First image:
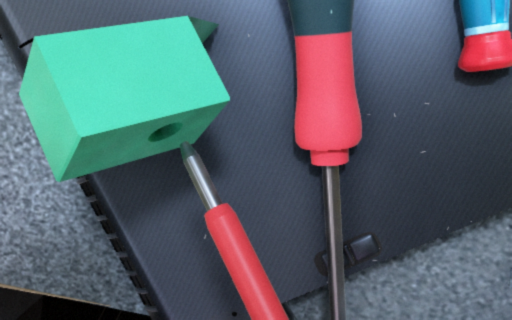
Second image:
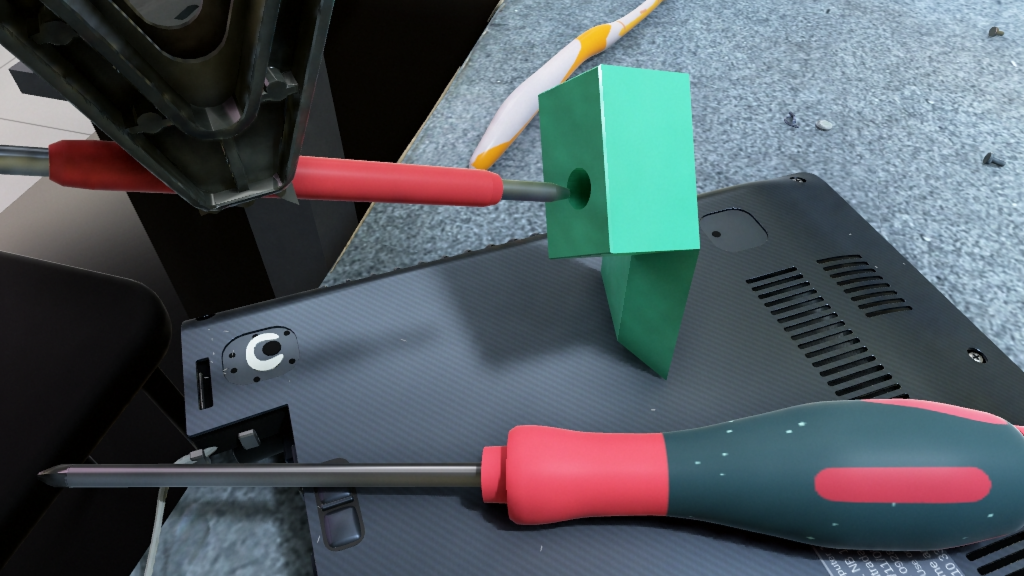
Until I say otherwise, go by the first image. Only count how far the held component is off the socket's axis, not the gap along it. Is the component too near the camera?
Yes

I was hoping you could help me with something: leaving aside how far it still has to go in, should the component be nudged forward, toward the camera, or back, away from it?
back

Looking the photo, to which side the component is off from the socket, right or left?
Right

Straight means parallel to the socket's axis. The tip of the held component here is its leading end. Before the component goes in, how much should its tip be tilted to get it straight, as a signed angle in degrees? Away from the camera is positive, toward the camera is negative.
-4.5°
